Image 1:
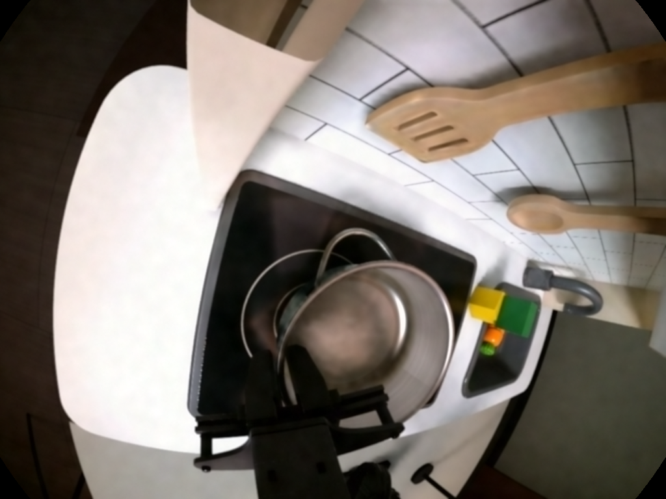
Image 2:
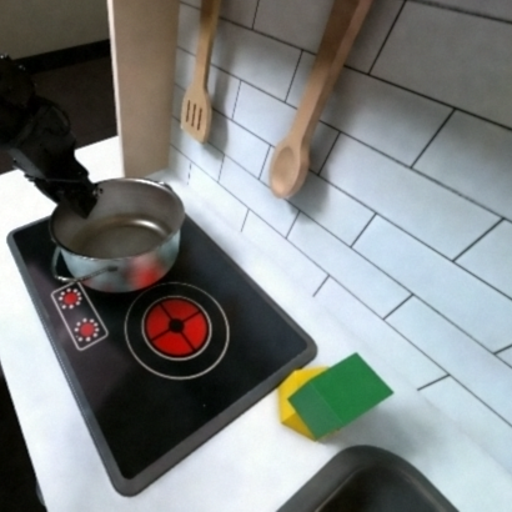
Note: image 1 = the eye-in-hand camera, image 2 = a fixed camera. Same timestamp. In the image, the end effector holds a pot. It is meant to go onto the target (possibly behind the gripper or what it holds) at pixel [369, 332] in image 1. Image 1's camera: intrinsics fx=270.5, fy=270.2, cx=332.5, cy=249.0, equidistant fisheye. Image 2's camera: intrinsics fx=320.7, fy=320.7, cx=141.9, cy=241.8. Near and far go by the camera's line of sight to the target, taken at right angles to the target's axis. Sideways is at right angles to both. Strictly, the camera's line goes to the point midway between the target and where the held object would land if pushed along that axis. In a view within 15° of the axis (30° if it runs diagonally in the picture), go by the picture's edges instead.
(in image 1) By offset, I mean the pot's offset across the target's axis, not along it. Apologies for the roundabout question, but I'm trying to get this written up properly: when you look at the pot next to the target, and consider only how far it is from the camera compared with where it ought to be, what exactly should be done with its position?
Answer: Move it farther from the camera
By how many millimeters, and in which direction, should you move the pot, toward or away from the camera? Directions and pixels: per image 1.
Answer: 28 mm away from the camera
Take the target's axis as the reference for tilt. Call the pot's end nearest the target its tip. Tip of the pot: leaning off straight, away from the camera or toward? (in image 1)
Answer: Away
